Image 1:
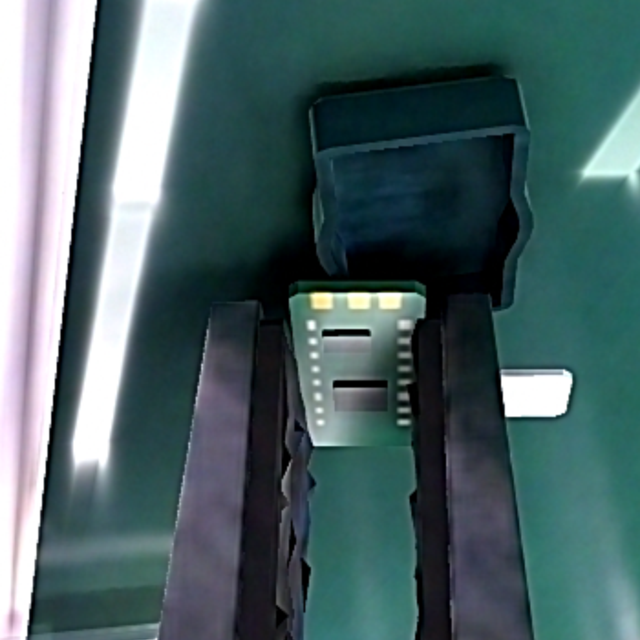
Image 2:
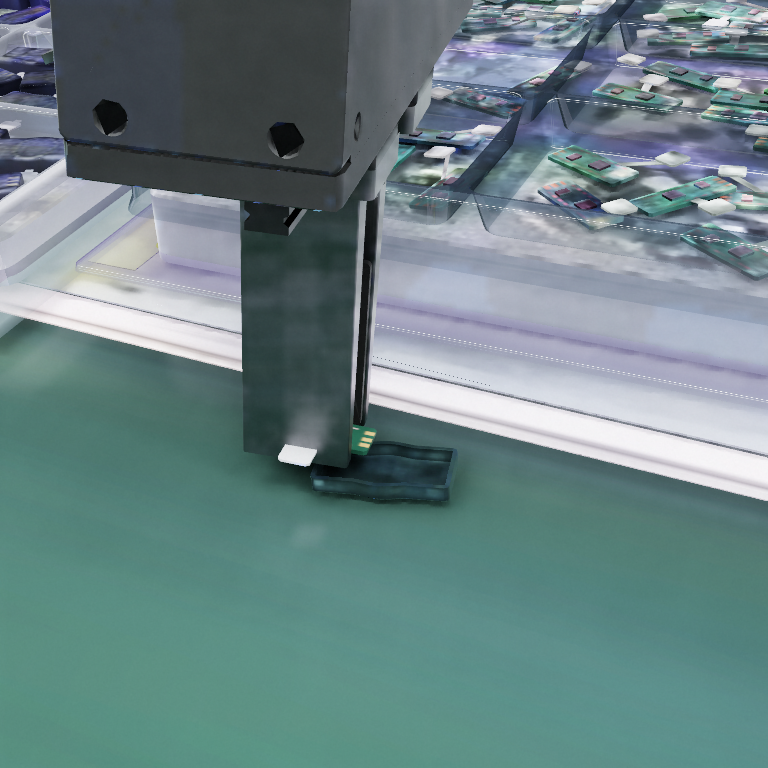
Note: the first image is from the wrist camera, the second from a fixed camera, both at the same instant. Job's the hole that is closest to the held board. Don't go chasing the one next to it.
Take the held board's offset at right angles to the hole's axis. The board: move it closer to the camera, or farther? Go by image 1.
Closer

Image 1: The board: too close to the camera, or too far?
Too far

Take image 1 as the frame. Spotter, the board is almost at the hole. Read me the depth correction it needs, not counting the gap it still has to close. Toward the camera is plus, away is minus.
+18 mm

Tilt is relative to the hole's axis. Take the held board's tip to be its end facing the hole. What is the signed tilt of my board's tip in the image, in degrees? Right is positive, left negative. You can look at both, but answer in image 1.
7°

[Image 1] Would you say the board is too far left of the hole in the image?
Yes

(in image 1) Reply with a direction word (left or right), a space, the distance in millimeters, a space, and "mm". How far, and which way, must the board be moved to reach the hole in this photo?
right 7 mm

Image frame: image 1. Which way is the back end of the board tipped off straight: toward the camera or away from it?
The back end is tipped toward the camera.

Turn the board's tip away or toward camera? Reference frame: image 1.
toward

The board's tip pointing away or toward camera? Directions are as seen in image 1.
away
